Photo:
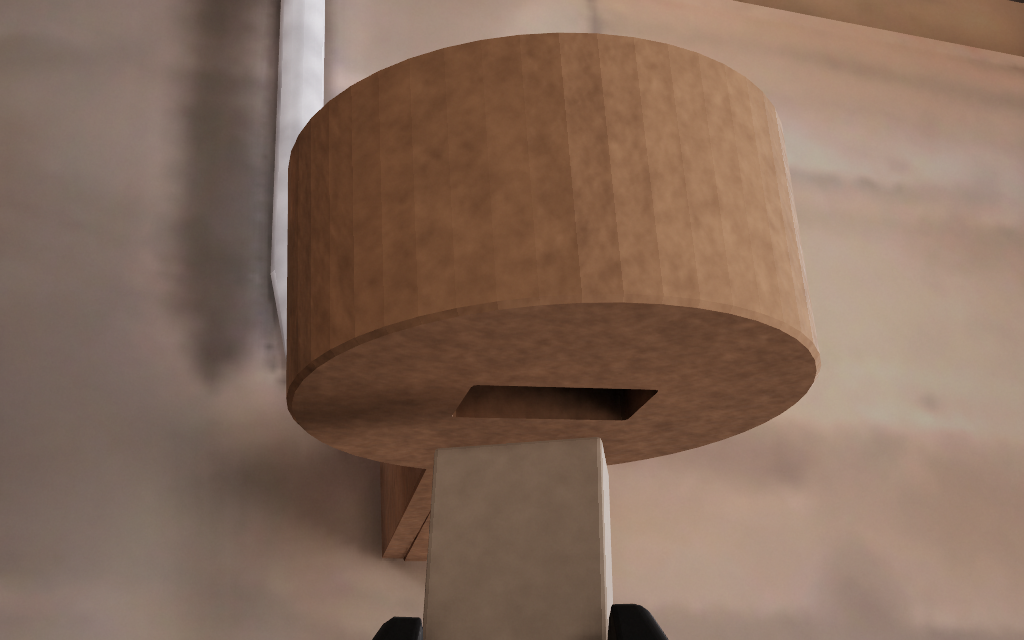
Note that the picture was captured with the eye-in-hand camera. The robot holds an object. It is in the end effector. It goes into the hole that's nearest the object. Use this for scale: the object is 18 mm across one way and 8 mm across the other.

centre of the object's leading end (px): x=522, y=460
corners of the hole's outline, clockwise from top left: x=472, y=384, x=660, y=389, x=626, y=420, x=450, y=417
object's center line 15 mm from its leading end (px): x=520, y=587
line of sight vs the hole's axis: 72 degrees
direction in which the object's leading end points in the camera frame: [0.02, -0.78, 0.62]
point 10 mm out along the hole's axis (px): x=560, y=492
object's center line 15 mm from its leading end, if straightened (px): x=531, y=600
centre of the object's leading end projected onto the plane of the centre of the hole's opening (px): x=518, y=404
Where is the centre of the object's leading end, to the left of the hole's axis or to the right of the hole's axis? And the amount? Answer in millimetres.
left, 3.9 mm
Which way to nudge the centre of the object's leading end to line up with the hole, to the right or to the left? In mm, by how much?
right, 3.9 mm
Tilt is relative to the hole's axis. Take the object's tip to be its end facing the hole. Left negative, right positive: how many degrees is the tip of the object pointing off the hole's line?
4°
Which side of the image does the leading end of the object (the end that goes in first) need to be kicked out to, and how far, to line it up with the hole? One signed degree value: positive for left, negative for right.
4°
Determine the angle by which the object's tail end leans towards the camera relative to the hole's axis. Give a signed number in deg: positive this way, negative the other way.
+17
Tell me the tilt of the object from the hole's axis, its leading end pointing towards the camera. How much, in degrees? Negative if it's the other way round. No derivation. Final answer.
-17
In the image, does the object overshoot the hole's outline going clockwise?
No.
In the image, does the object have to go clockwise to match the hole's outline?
Yes.
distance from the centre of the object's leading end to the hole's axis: 3.9 mm
